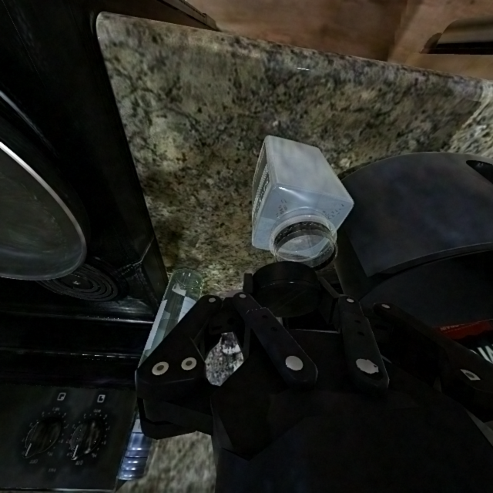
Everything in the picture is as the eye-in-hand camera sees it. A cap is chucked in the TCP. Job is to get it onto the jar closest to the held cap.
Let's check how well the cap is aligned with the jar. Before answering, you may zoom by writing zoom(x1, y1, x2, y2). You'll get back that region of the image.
zoom(210, 190, 370, 350)
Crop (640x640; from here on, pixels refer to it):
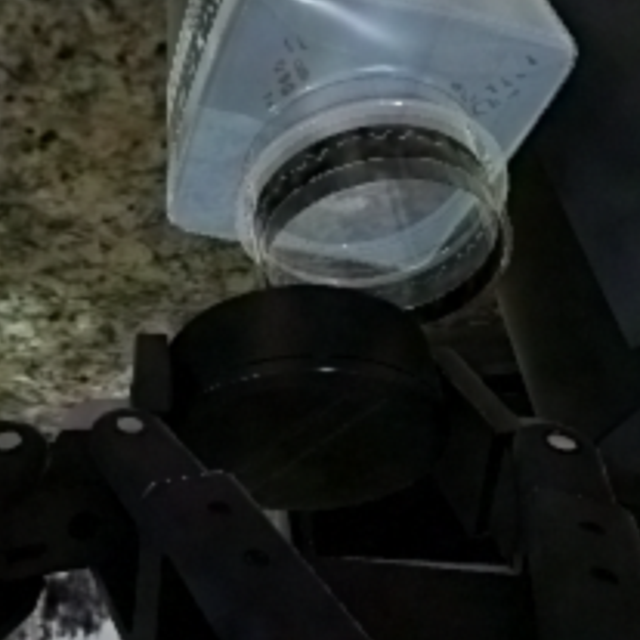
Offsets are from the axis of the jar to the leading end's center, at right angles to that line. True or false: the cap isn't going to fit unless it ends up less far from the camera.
True
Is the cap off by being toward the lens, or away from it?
Away from the lens, 17.6 mm.
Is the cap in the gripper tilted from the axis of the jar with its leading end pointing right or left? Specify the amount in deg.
0 degrees
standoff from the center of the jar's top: 0.0087 m
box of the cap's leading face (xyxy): [163, 282, 428, 433]
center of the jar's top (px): [381, 265]
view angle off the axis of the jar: 50 degrees
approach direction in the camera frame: [0.03, -0.71, 0.70]
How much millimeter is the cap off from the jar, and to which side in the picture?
20.7 mm to the left
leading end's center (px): [293, 366]
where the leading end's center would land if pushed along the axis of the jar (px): [289, 333]
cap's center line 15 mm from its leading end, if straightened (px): [301, 431]
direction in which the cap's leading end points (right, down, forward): [0.03, -0.71, 0.70]
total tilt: 0 degrees
